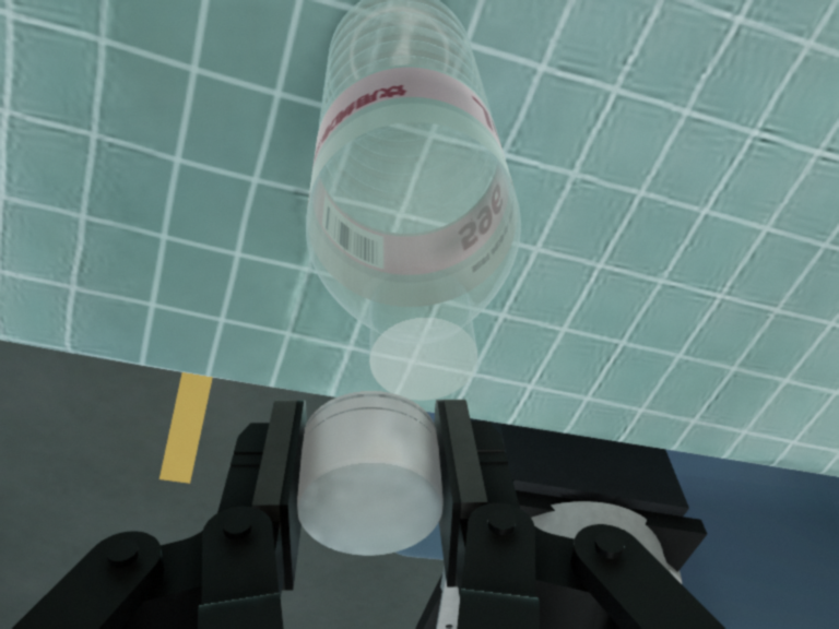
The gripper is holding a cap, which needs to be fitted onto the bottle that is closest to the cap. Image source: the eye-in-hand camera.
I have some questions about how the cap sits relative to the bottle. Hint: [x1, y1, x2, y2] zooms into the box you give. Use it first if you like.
[210, 229, 610, 629]
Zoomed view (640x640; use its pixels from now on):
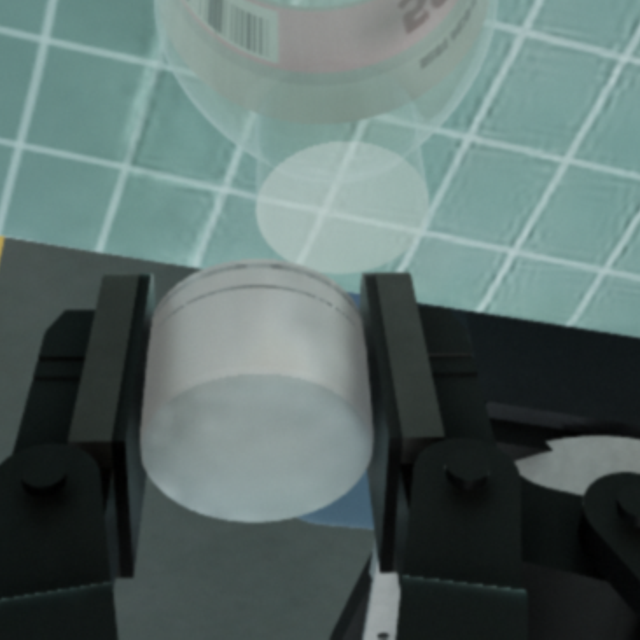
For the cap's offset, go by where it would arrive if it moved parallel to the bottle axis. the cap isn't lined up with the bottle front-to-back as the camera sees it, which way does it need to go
forward, toward the camera
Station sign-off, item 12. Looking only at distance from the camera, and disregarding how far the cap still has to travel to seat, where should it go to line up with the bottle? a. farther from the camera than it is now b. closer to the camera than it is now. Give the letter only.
b
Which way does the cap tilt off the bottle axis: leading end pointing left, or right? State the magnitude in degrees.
0 degrees
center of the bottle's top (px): (342, 210)
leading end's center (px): (257, 336)
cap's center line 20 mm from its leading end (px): (257, 448)
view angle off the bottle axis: 40 degrees
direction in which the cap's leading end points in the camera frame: [-0.05, -0.60, 0.80]
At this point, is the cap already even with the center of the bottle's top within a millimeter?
no
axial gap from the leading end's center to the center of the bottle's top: 16.7 mm
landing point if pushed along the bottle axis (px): (257, 258)
